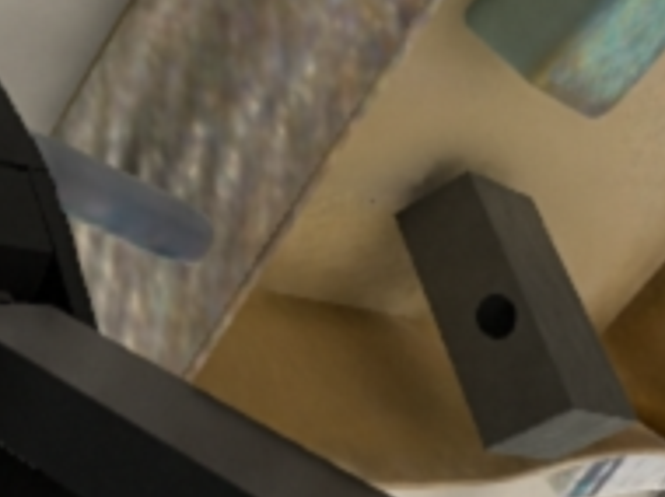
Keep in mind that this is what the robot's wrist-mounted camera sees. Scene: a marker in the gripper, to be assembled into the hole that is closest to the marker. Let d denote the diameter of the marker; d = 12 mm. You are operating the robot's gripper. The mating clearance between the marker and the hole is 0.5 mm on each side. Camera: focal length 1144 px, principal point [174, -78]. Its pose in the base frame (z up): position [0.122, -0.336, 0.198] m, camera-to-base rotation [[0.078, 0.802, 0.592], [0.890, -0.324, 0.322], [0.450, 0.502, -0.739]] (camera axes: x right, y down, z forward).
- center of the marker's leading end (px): [197, 240]
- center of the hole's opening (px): [496, 316]
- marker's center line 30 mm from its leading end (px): [91, 191]
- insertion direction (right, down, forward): [0.67, 0.36, 0.65]
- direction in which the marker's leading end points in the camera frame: [0.68, 0.46, 0.57]
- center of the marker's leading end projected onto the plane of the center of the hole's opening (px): [523, 331]
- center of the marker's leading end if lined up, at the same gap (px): [169, 221]

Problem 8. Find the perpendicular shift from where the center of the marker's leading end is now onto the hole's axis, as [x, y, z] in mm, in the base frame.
[2.1, -2.3, -8.8]

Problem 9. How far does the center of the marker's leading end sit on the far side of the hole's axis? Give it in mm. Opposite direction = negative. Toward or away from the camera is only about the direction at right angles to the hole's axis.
-9.1

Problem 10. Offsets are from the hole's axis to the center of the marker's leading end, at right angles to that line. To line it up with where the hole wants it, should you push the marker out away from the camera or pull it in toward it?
Push out

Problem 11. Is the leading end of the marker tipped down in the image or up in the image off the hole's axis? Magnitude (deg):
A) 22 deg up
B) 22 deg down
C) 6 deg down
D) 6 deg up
C

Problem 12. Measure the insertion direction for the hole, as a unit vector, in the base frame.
[0.73, 0.68, 0.00]

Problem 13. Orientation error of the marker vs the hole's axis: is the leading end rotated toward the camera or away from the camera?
toward

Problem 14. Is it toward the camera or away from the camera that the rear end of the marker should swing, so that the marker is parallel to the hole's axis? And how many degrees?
toward, 4 deg

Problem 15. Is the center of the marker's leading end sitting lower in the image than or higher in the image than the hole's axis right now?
lower
